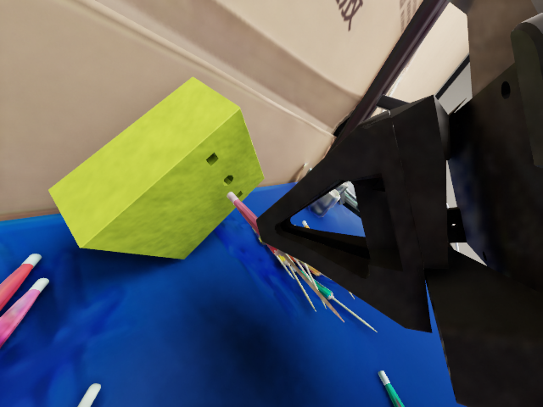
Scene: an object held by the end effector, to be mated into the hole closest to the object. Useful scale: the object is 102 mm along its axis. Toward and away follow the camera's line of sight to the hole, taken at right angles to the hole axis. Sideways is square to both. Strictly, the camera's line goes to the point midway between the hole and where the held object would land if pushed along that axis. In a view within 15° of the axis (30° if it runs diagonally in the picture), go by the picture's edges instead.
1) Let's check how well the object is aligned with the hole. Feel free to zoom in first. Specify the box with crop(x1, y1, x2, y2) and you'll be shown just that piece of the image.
crop(180, 150, 280, 250)
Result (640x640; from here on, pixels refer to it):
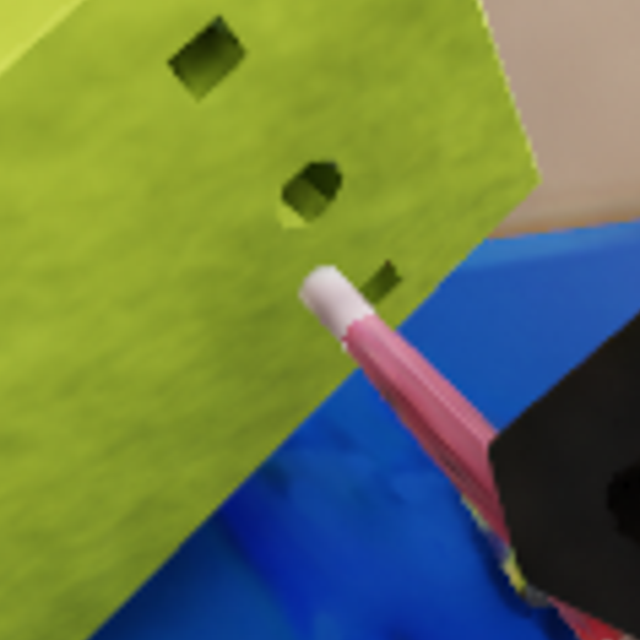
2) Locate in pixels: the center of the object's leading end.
[313, 278]
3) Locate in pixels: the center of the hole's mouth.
[309, 194]
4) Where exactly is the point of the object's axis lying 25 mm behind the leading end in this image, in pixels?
[460, 442]
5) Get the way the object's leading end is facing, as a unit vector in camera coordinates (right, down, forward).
[-0.67, -0.68, 0.29]
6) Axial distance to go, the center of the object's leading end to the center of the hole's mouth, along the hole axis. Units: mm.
10.2 mm
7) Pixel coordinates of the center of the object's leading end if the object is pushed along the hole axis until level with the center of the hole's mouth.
[254, 225]
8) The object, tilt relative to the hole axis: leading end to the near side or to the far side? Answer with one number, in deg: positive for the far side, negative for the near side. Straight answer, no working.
-3
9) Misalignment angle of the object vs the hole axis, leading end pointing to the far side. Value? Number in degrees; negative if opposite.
-3
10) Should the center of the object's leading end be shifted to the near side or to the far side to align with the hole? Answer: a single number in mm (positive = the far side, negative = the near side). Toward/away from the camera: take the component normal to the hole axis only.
3.6
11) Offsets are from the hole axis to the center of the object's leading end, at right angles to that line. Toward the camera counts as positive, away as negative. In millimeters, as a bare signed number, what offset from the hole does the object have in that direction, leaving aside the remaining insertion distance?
3.6
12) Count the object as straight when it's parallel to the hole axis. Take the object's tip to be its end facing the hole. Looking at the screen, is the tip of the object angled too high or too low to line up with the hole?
Too high
